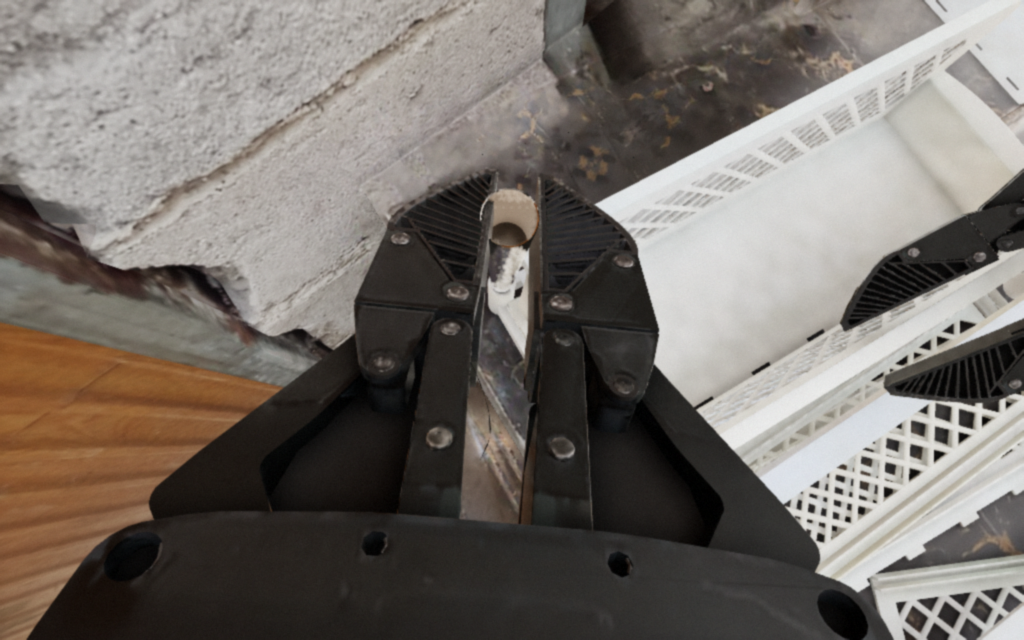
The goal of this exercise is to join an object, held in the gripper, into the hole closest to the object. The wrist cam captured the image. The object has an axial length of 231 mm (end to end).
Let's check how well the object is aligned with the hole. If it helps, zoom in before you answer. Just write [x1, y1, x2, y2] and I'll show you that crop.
[450, 230, 550, 330]
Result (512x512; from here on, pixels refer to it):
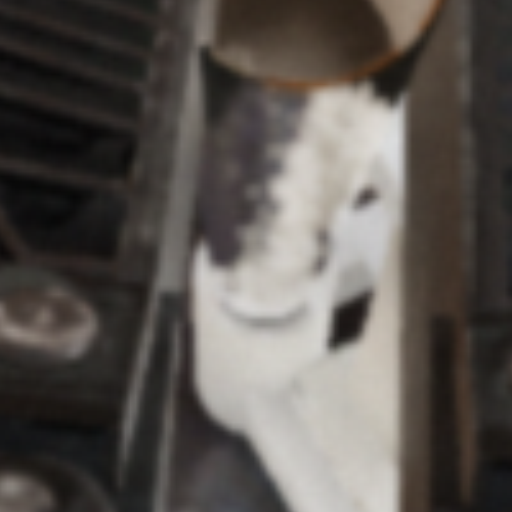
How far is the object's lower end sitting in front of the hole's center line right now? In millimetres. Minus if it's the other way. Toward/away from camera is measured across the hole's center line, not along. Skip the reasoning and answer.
0
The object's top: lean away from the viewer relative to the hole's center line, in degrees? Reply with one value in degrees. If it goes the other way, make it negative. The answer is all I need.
-14
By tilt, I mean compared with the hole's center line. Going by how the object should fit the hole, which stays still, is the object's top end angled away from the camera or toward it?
The top end is angled 14 degrees toward the camera.
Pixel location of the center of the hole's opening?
(264, 273)
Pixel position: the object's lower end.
(265, 262)
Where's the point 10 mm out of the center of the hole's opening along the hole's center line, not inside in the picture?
(265, 250)
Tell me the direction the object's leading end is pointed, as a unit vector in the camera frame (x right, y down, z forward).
[-0.03, -0.01, 1.00]
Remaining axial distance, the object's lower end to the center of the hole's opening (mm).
4 mm
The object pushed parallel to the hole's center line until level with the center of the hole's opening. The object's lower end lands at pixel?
(265, 270)
